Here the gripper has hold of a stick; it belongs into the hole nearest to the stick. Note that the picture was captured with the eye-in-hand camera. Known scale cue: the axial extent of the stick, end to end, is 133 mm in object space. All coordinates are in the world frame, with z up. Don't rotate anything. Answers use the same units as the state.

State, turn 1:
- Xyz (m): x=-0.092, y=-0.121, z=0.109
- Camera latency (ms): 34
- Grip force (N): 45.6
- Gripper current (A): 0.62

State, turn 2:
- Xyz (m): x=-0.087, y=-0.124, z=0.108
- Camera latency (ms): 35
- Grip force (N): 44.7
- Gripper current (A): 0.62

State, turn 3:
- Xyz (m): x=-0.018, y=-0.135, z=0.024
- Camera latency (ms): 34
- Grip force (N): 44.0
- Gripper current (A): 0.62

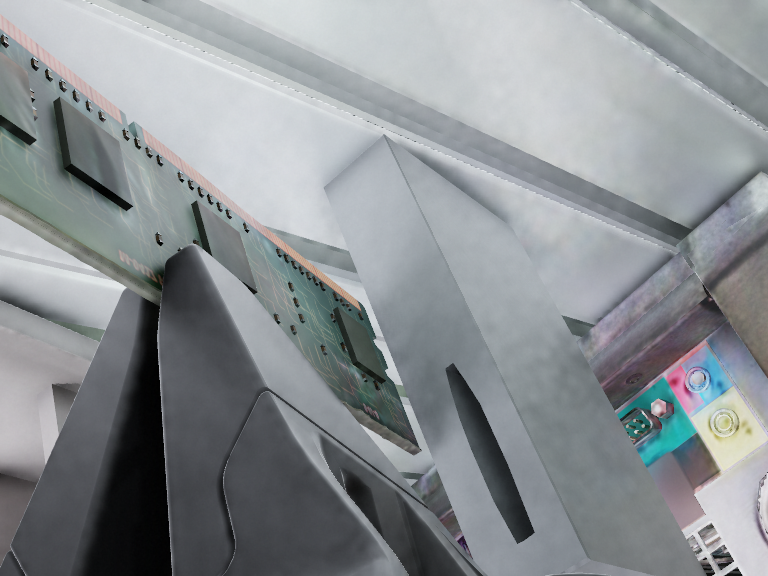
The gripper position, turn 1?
x=-0.092, y=-0.121, z=0.109

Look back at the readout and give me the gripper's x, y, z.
x=-0.018, y=-0.135, z=0.024

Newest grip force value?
44.0 N
